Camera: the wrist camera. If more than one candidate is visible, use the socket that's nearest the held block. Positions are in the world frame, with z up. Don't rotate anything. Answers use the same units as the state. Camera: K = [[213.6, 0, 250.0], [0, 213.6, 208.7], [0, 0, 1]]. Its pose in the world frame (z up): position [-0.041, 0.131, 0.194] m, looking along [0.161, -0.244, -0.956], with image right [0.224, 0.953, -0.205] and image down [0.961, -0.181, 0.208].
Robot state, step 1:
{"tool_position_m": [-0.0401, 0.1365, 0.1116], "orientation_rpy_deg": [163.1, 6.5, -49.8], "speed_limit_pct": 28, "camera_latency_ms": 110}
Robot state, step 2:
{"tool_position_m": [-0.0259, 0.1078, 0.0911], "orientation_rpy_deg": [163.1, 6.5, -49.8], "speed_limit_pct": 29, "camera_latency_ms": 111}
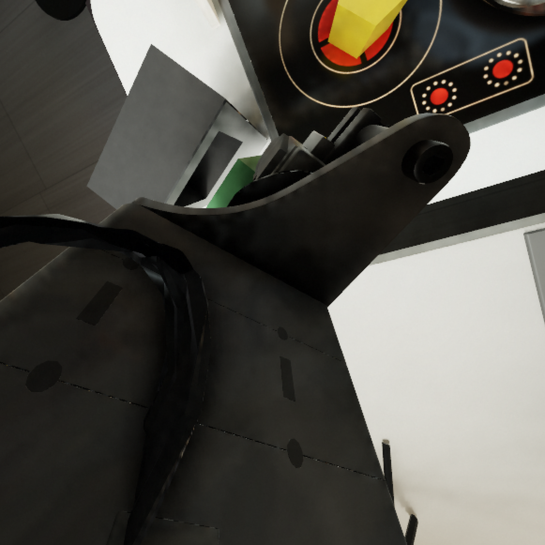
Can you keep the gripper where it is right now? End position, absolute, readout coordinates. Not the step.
[-0.0259, 0.1078, 0.0911]

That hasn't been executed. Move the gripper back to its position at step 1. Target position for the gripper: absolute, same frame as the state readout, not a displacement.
[-0.0401, 0.1365, 0.1116]
